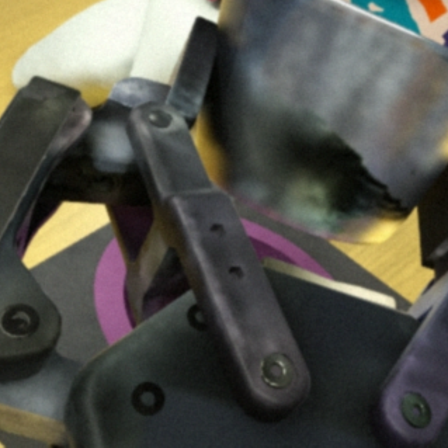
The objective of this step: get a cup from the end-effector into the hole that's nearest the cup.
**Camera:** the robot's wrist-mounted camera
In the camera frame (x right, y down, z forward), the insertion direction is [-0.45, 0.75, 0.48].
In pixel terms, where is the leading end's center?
(291, 196)
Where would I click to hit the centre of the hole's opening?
(240, 309)
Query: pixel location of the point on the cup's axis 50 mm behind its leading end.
(367, 26)
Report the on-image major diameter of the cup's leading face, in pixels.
207 px
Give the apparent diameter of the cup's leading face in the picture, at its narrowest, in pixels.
53 px
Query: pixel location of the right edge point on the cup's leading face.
(385, 239)
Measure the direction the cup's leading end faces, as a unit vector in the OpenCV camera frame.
[-0.40, 0.89, 0.19]
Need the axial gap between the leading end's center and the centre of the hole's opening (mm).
43.7 mm
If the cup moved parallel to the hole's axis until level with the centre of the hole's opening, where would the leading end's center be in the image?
(230, 302)
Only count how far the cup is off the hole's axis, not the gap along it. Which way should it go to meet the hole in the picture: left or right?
Right
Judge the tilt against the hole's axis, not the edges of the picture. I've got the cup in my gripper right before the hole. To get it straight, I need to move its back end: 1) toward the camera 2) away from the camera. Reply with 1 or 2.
1
